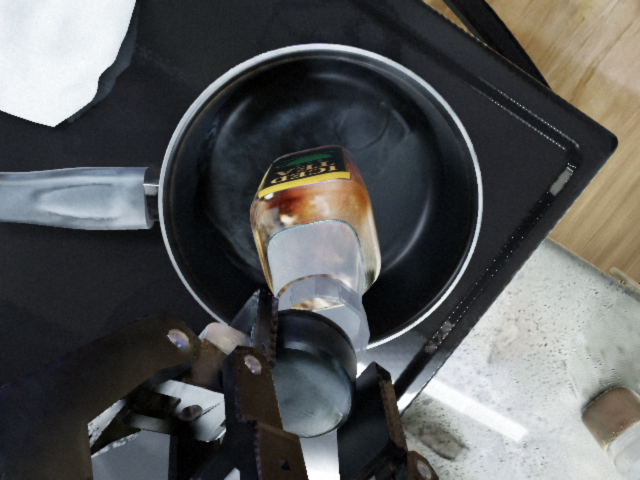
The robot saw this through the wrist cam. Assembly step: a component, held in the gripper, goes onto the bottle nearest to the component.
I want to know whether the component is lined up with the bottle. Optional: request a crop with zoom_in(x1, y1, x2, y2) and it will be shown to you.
zoom_in(160, 220, 420, 480)
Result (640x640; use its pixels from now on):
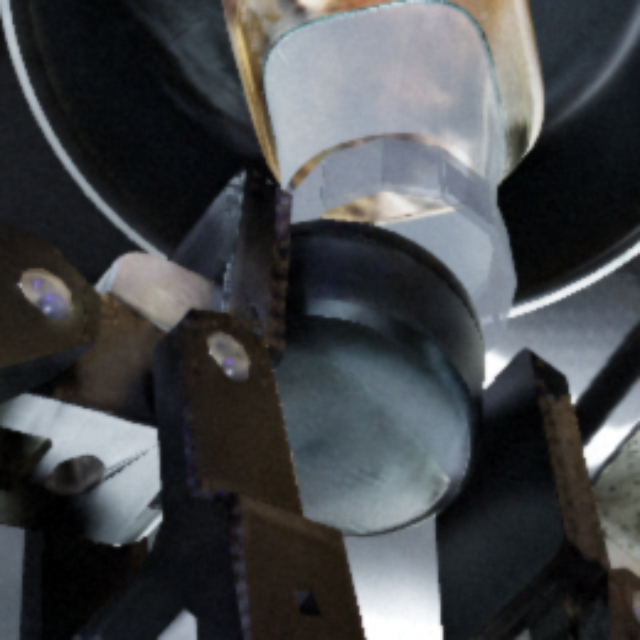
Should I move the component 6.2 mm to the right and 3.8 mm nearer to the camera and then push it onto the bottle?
No. Swing the component's rear end 5 deg to the right and 6 deg nearer to the camera, pivoting on its leading end. Then make that move, and slide it straight on.
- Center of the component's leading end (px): (348, 334)
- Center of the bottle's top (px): (393, 292)
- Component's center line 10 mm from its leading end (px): (339, 384)
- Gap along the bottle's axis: 5.0 mm
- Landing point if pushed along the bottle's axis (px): (349, 314)
